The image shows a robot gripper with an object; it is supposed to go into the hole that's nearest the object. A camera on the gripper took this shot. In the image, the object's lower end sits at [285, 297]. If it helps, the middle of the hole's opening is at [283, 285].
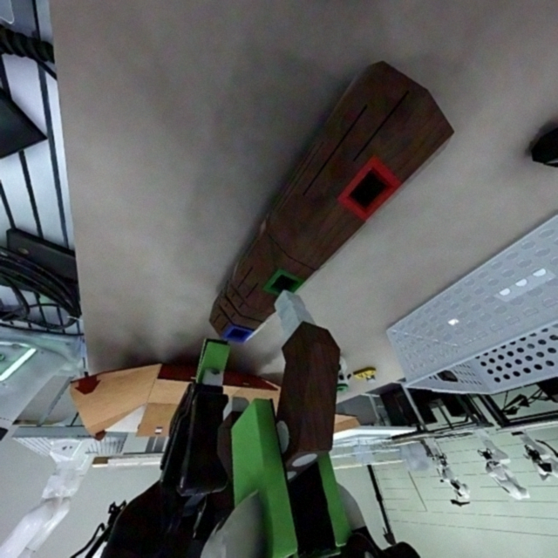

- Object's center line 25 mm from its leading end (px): [298, 325]
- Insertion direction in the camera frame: [-0.07, -0.69, 0.72]
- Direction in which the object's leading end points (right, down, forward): [-0.24, -0.50, 0.84]
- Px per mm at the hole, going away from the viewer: 1.0
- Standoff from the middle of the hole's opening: 0.0104 m
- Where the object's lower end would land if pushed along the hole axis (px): [283, 285]

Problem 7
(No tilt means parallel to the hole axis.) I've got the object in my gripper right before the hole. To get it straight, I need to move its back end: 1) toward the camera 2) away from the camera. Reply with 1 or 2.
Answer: 2

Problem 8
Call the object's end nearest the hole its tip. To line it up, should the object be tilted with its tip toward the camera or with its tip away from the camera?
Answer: Tilt it 11.8° with its tip toward the camera.

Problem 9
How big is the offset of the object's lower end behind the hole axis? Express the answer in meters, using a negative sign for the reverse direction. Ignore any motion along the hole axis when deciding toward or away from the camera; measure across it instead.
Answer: -0.0001

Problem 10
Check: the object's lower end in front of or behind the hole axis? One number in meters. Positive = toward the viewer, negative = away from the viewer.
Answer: 0.0001

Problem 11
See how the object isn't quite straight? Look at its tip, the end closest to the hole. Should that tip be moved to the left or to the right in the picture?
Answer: Right

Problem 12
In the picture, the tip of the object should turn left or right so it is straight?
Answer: right
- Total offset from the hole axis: 0.0002 m
